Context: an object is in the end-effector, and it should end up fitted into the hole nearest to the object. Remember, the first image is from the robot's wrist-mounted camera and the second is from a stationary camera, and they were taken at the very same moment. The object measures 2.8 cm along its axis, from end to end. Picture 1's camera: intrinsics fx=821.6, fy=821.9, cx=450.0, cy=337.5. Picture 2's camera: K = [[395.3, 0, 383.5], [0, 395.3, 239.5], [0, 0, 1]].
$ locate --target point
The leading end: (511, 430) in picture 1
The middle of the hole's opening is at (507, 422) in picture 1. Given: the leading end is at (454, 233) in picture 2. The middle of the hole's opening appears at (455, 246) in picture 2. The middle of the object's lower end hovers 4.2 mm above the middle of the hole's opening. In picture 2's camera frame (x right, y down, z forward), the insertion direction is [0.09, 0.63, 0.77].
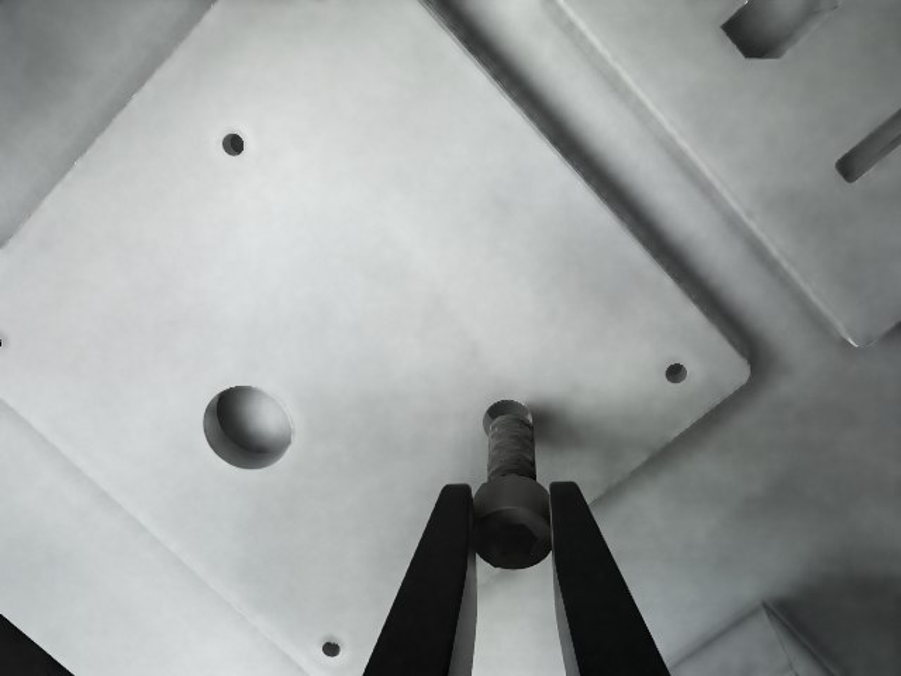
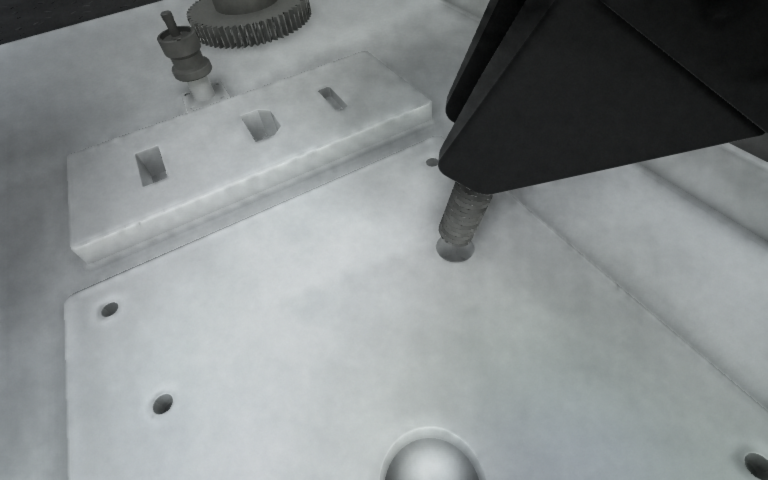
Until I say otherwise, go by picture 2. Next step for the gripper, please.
Tilt the object's tail end 12.4° to the left, pivoting on its leading end. Shift the object 0.7 mm toward the viewer. Then slide it straight in.
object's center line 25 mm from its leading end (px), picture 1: (512, 525)
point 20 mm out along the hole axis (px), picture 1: (506, 470)
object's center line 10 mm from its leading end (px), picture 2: (467, 204)
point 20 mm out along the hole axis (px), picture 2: (460, 185)
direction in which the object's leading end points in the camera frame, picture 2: [-0.12, 0.60, 0.79]
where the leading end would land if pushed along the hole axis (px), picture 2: (454, 244)
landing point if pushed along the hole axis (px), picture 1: (511, 421)

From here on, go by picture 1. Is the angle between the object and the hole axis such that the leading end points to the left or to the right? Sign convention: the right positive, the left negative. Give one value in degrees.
-0.9
